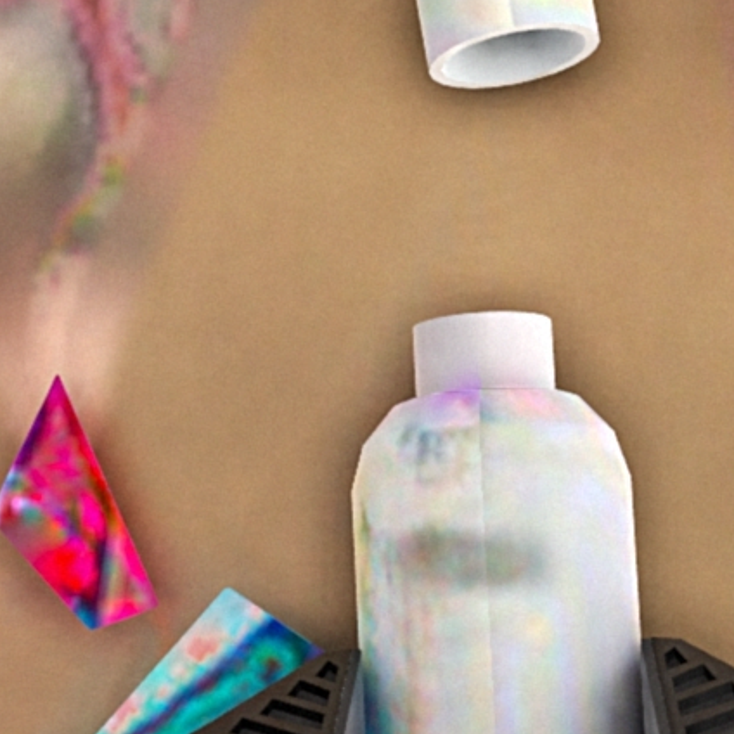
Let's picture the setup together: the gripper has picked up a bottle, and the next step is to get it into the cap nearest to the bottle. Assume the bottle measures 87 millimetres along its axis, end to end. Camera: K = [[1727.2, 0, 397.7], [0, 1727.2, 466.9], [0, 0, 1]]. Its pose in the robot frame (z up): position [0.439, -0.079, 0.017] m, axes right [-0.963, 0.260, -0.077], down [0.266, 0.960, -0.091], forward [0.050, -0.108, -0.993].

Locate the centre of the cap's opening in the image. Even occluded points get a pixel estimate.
x=514, y=56

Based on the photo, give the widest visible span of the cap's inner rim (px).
146 px

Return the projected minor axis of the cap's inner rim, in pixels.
47 px

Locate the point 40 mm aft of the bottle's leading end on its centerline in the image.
x=501, y=682

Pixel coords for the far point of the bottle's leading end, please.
x=485, y=336

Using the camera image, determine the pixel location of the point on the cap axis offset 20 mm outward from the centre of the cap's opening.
x=544, y=224

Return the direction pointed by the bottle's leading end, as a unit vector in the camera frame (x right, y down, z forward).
[-0.05, -0.99, 0.10]

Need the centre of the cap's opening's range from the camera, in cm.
20.5 cm

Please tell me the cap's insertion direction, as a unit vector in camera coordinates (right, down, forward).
[-0.17, -0.98, 0.10]

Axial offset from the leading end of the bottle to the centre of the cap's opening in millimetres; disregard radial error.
30.5 mm

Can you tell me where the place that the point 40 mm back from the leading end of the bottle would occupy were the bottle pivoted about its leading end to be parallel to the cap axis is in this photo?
x=544, y=677

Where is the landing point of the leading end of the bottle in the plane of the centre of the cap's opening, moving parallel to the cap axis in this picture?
x=435, y=66

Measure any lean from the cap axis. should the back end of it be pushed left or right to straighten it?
right

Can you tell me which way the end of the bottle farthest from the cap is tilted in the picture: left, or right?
Left

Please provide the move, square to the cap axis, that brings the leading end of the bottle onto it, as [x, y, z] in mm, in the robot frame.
[-9.0, 0.9, -1.8]

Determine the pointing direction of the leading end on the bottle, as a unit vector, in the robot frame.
[-0.21, -0.98, 0.00]

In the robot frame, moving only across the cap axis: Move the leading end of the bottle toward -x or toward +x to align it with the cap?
-x

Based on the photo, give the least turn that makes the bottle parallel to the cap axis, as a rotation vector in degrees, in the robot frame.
[0, 0, 7]

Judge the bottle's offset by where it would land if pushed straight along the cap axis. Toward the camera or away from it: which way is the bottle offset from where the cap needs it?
Toward

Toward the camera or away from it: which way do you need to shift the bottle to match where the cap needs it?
Away
